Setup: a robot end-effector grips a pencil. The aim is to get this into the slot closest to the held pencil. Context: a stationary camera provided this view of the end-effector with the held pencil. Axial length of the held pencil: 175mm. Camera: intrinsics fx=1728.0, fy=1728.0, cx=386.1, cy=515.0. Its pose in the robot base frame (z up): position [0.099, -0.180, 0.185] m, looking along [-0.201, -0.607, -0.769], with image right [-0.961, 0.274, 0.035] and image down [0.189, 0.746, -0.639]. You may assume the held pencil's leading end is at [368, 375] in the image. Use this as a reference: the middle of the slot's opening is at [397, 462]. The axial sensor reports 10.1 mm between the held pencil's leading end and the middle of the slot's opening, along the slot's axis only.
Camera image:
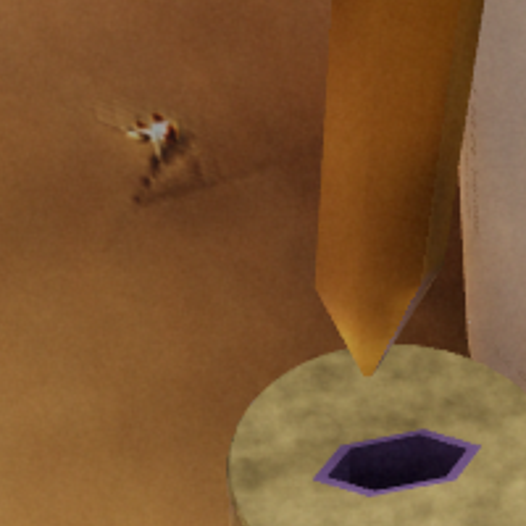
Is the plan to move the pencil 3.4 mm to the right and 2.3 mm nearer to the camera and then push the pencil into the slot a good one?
Not yet. Tilt the pencil's upper end 2° to the left and 8° further from the camera, pivoting on its leading end. Then make that move, and guide it straight in.
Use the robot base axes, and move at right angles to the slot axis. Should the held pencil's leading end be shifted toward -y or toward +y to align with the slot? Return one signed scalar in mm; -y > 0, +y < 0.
-3.2
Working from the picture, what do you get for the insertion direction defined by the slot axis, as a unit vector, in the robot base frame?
[0.00, 0.00, -1.00]
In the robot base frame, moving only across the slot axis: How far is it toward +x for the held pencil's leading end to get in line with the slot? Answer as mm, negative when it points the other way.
-2.5
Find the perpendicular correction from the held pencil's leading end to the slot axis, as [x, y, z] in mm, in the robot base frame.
[-2.5, 3.2, 0.0]
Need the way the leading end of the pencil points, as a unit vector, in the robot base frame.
[0.00, -0.14, -0.99]
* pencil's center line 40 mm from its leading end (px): [401, 74]
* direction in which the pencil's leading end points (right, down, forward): [-0.07, 0.53, 0.84]
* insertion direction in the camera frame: [-0.04, 0.64, 0.77]
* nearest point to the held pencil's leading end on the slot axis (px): [401, 394]
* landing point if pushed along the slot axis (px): [365, 444]
